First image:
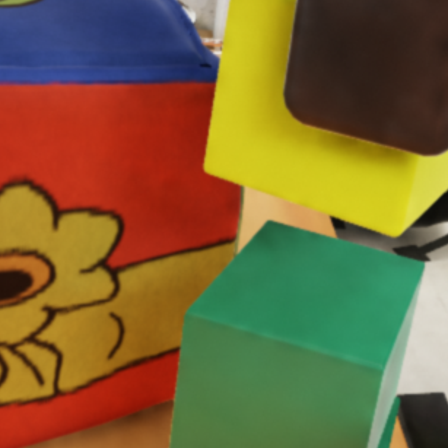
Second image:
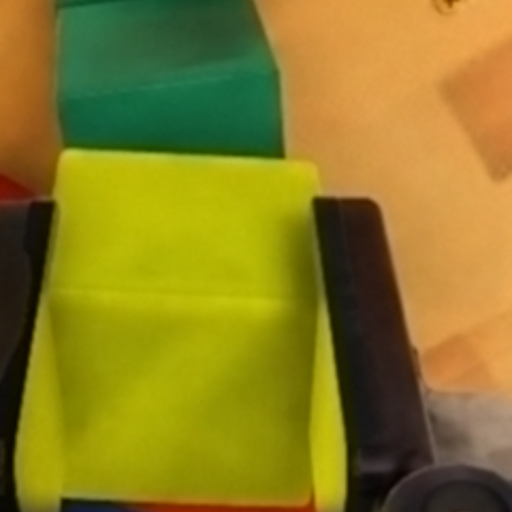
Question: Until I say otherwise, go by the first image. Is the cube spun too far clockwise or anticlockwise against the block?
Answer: clockwise
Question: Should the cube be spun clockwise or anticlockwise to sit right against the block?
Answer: anticlockwise
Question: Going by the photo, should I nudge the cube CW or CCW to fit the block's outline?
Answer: Nudge it 8° CCW.
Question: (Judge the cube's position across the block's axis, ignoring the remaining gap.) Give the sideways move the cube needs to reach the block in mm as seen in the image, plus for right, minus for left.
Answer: -1 mm
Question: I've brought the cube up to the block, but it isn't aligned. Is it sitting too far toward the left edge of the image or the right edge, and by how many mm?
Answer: The right edge, 1 mm
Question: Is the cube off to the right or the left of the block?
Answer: It's off to the right.
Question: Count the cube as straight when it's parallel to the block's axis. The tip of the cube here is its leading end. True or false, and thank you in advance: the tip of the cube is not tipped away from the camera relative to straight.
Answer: True
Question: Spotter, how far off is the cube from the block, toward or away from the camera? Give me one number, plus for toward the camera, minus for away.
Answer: -1 mm
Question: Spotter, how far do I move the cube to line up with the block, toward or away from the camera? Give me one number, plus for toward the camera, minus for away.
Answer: +1 mm
